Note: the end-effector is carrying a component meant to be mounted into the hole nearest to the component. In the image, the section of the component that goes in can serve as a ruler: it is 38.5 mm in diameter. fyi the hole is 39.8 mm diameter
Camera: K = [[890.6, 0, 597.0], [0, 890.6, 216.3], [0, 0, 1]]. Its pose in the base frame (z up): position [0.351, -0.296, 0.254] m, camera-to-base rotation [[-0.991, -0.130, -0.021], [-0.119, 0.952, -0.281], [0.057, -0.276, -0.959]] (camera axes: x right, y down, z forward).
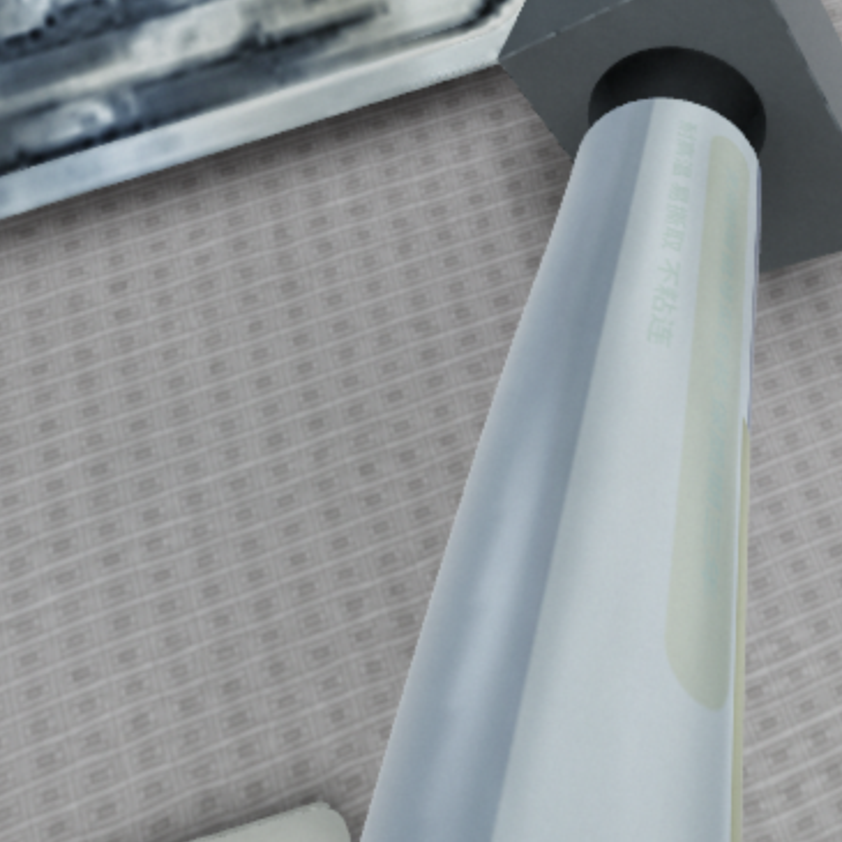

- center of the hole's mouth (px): (676, 124)
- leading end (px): (667, 174)
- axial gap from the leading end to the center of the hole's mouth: 18 mm
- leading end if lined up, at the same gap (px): (665, 175)
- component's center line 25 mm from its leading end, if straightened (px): (650, 258)
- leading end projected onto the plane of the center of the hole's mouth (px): (677, 124)
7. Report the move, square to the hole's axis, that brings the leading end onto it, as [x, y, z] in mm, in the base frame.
[0.2, 0.0, -0.1]
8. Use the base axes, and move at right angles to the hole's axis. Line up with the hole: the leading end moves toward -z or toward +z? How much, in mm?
0 mm
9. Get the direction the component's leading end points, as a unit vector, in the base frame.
[-0.09, -0.80, -0.59]
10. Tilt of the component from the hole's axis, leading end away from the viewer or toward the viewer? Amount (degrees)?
6° away
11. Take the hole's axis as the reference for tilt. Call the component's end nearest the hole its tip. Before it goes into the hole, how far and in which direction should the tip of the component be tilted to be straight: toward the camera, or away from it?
6° toward the camera
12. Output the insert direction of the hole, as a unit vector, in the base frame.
[-0.11, -0.86, -0.50]
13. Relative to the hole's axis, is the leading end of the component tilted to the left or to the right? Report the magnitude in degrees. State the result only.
1° left
